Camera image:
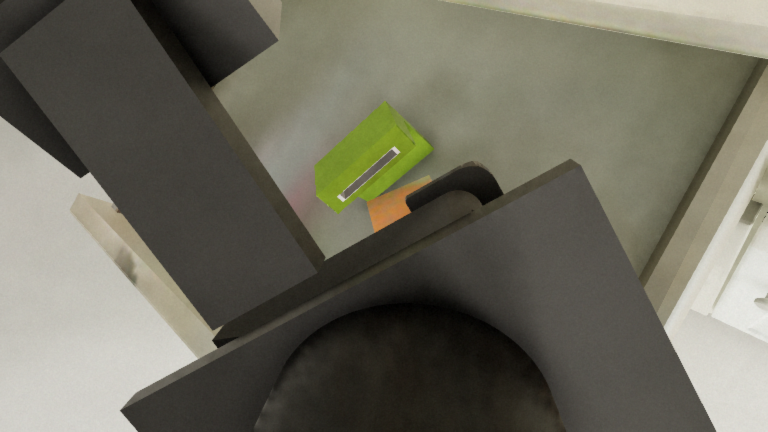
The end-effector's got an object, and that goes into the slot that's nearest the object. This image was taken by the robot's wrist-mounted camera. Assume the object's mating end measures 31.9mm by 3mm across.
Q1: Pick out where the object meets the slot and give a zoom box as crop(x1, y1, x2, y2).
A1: crop(290, 70, 480, 260)
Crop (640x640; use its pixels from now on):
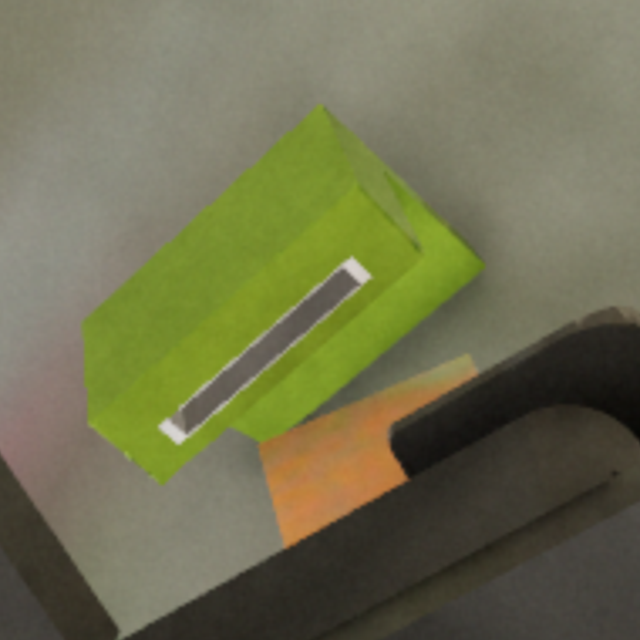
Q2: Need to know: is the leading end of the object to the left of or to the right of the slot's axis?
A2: Right
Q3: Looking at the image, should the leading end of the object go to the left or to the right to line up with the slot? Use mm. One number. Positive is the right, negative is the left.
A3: -11.3
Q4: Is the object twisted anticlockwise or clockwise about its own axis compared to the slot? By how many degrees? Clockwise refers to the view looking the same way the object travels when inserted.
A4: Clockwise, 17°
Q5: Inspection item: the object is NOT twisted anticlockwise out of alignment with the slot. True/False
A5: True
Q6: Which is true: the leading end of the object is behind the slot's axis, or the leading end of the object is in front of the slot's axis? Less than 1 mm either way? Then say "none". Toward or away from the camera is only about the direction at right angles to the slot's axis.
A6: Behind
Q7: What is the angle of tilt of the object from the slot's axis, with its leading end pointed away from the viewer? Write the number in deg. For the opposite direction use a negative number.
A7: -10
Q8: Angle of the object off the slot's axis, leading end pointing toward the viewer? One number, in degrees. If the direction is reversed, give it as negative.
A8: 10
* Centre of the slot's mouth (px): (263, 353)
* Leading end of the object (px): (365, 405)
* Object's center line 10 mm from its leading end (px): (381, 451)
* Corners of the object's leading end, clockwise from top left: (257, 444), (467, 351), (474, 366), (265, 458)
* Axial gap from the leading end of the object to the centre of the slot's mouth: 3.3 mm
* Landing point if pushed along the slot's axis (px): (361, 394)
